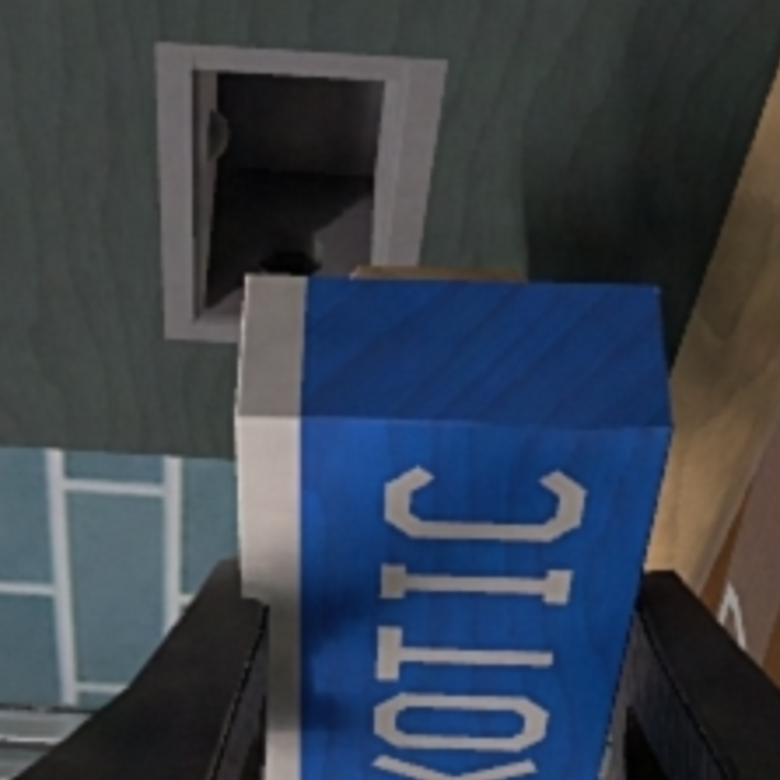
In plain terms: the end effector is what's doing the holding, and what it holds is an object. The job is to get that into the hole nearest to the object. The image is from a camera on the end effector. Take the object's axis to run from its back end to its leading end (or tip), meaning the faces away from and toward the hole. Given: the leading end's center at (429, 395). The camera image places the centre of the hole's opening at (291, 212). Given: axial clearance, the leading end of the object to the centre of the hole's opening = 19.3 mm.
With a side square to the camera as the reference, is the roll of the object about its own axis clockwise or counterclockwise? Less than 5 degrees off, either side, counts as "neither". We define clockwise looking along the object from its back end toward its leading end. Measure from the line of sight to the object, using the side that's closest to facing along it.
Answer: neither
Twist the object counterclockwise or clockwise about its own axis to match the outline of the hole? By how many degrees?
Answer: Clockwise, 3 degrees
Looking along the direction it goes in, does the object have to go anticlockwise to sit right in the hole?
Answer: No
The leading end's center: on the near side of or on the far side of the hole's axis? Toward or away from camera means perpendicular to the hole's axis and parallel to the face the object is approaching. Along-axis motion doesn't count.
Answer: Far side
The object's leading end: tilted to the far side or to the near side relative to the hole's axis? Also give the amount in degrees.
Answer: Far side, 9 degrees
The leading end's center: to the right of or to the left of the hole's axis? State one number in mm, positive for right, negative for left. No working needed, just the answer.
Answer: 15
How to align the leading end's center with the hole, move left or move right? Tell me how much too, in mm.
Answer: Left, 15 mm
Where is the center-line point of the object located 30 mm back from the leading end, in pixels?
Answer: (430, 635)
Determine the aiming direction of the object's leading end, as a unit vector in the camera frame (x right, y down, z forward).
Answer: [0.04, -0.76, 0.65]
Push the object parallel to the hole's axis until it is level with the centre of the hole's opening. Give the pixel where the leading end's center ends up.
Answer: (431, 245)
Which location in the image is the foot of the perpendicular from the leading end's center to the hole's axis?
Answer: (282, 363)
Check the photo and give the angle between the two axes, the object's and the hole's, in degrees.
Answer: 9 degrees
